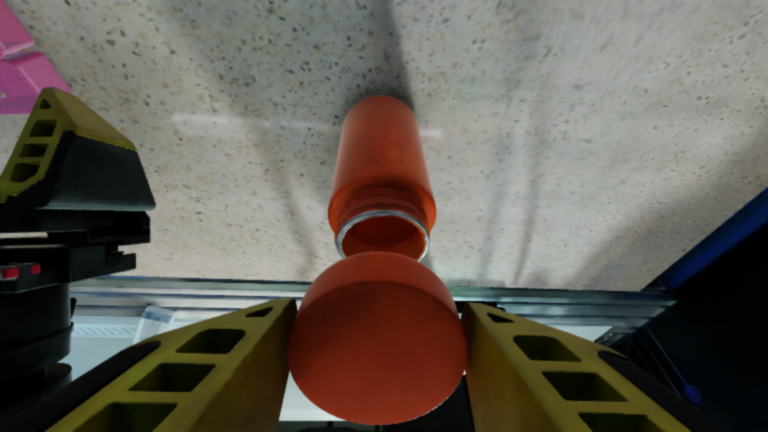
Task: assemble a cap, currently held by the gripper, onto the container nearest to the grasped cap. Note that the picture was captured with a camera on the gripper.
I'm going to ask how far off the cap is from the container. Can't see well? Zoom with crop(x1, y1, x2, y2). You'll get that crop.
crop(160, 82, 510, 432)
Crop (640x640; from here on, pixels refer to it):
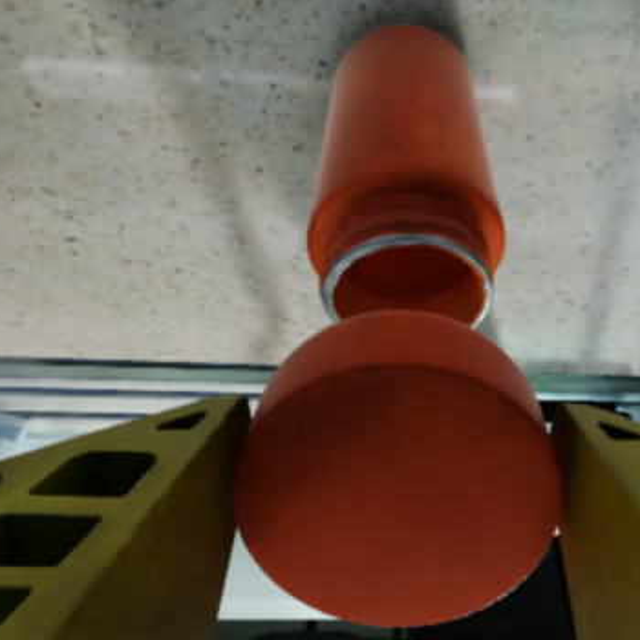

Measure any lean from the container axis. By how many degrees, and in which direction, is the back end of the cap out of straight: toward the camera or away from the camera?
25°, toward the camera

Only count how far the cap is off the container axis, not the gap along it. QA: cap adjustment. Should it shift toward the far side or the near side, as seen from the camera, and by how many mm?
Far side, 6 mm

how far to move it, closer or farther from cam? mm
farther, 6 mm
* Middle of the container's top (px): [407, 300]
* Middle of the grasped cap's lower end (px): [399, 432]
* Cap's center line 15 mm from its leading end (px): [398, 493]
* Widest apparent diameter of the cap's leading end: 271 px
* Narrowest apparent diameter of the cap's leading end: 227 px
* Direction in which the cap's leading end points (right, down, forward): [-0.01, -0.32, 0.95]
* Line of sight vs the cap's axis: 38 degrees

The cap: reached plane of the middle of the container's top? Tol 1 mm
No
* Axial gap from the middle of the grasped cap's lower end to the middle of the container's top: 0.036 m
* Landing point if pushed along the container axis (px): [398, 285]
